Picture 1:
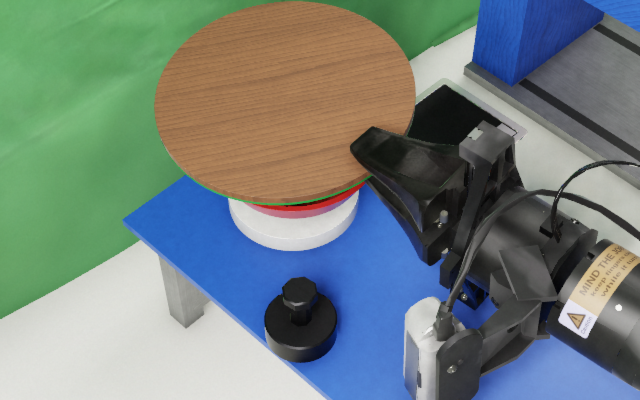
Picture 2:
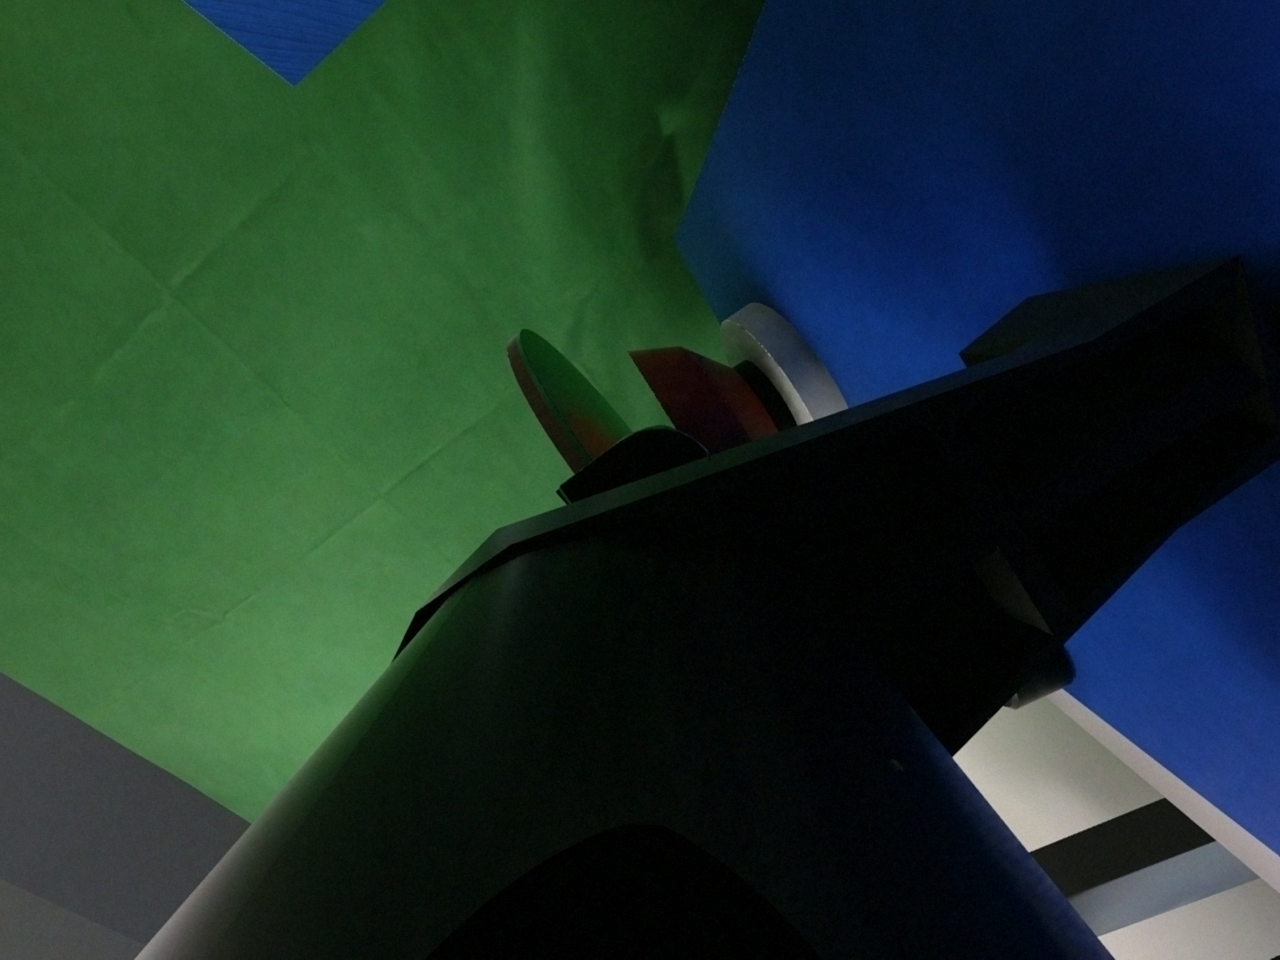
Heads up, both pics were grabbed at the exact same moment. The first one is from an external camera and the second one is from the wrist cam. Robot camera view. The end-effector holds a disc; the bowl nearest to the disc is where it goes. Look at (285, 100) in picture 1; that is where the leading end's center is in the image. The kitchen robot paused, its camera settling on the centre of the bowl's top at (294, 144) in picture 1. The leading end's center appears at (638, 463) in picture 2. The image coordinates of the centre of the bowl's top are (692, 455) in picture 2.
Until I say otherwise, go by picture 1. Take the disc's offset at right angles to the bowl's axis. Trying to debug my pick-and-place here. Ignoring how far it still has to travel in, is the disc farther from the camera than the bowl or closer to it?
Farther
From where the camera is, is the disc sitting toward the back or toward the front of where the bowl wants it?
back
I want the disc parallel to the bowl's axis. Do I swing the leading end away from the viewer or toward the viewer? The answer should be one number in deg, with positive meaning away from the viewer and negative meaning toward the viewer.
-4
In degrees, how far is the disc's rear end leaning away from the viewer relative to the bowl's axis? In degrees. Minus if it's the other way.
-4
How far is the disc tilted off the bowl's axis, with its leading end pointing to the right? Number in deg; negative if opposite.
3
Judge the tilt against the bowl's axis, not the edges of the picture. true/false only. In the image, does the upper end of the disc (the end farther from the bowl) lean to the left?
true
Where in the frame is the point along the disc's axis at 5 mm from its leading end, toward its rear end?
(284, 94)
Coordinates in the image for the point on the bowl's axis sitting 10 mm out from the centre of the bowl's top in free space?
(293, 133)
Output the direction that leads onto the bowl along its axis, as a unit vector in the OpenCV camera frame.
[0.00, 0.65, 0.76]
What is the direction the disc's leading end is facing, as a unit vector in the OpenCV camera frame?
[0.06, 0.59, 0.81]
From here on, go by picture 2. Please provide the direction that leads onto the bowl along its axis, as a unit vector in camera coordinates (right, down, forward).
[0.84, -0.53, -0.14]
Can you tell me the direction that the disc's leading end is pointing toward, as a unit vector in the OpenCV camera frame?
[0.78, -0.60, -0.15]
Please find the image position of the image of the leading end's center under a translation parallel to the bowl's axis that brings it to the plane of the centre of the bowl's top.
(681, 437)
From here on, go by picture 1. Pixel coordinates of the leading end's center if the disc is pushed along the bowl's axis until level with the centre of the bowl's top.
(286, 128)
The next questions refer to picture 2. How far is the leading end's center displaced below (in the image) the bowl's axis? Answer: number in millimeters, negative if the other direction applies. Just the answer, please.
-10
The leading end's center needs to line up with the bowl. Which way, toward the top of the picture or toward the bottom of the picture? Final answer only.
Down
